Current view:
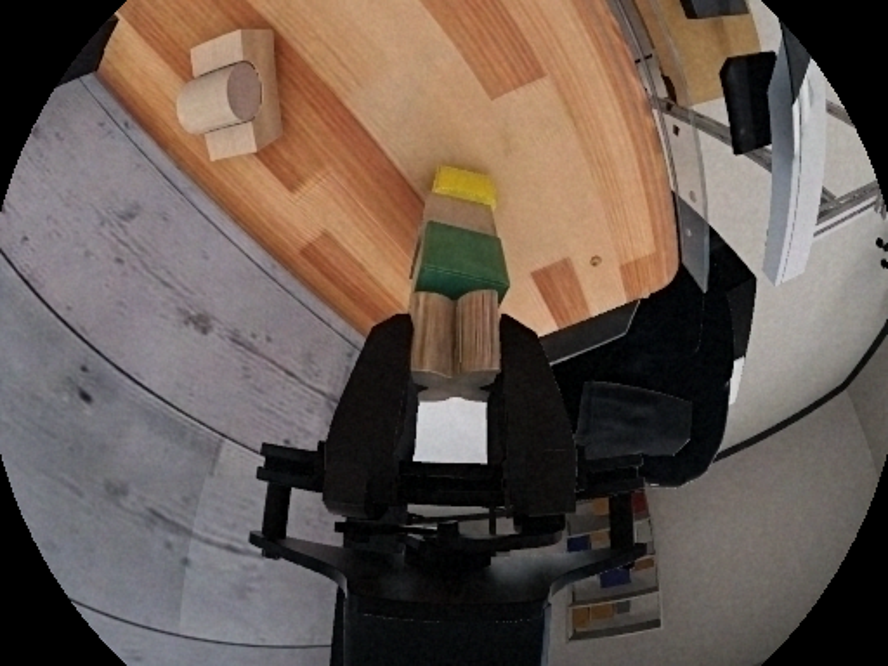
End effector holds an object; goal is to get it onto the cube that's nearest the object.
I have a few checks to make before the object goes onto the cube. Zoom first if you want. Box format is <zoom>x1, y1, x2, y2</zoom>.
<zoom>350, 170, 620, 440</zoom>
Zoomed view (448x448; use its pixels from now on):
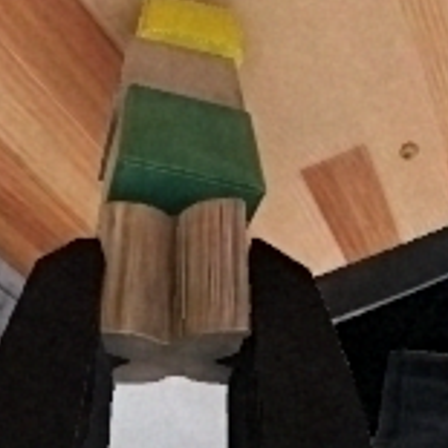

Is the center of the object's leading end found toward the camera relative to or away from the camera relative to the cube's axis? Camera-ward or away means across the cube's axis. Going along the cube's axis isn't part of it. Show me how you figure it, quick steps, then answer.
Leading end at (177, 238), cube at (174, 229)
Gap along the axis ≈ 5.8 mm
Pushed straight on, it lands at (177, 217)
Its miss has a component of 11.6 px toward the camera
Scale that way ≈ 3.69 px/mm
Offset = 11.6 / 3.69 = 3.1 mm
Answer: toward

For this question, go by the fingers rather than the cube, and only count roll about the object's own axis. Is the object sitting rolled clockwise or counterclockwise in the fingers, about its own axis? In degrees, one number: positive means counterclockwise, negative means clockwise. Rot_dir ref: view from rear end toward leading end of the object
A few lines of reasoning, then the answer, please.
Across its leading end, its midline runs from (112, 240) to (244, 237)
Square in the fingers, that would run from (111, 236) to (243, 241)
So it's rolled about 7° counterclockwise
Answer: 7

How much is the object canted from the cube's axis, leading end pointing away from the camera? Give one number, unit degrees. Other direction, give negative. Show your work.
Leading end at (177, 238)
20 mm back along its center line: (173, 337)
If it were straight, that would be at (178, 327)
The difference has a component of 11.9 px away from the camera
At about 3.43 px/mm, that's 11.9 / 3.43 = 3.5 mm
Its rear end leans asin(3.5 / 20) = 10° that way, so its leading end points toward the camera
Answer: -10

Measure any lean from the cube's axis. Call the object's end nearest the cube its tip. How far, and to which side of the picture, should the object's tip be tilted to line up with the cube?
2° to the left

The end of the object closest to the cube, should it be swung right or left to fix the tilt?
It should be swung left.

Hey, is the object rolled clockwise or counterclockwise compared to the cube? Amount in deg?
counterclockwise, 21°

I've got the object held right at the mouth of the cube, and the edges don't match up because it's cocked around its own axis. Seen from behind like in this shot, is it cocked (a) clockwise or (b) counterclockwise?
b

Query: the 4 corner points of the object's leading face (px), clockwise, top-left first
(98, 200), (244, 195), (243, 271), (124, 273)

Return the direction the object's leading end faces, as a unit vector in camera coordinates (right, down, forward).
[0.06, -0.85, 0.52]

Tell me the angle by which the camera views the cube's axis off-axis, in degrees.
44°

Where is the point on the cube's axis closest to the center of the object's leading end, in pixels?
(174, 250)
